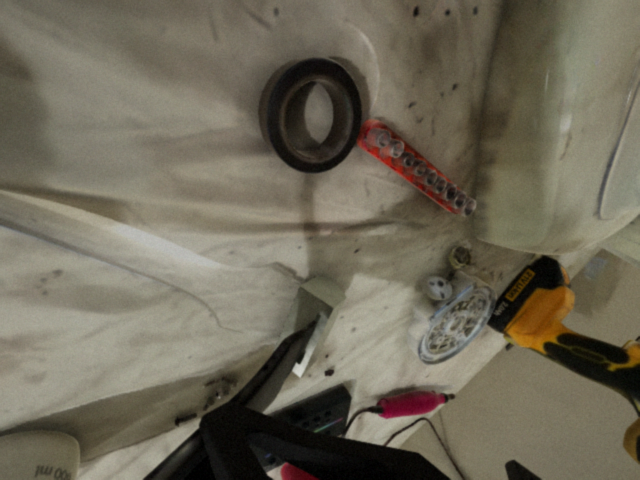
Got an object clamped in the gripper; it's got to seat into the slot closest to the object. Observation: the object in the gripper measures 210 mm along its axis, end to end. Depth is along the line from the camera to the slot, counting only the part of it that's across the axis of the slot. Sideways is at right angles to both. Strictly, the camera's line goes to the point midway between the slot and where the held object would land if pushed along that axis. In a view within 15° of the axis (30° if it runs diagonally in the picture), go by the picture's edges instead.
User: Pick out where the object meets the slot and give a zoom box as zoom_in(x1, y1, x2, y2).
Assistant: zoom_in(40, 170, 350, 480)
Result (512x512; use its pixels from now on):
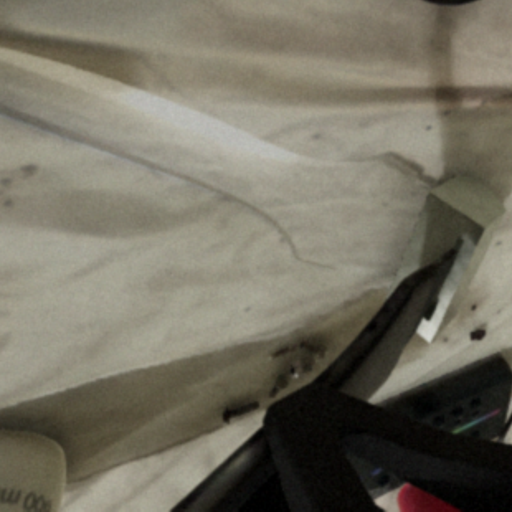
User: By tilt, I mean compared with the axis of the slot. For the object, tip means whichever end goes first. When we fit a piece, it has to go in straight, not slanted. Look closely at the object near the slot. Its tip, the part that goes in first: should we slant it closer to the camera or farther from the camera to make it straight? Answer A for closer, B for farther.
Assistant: A
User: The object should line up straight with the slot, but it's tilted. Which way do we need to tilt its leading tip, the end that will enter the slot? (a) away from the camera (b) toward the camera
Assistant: b
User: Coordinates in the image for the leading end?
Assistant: (434, 290)
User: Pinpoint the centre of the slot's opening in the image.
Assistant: (442, 280)
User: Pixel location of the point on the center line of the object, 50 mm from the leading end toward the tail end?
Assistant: (371, 351)
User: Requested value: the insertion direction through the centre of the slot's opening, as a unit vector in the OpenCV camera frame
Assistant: [0.46, -0.15, 0.88]
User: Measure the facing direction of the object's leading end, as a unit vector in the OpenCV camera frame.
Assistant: [0.33, -0.02, 0.94]
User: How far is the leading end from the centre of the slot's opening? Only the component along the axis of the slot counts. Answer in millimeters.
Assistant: 8.0 mm
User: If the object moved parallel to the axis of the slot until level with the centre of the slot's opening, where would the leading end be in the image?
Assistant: (444, 281)
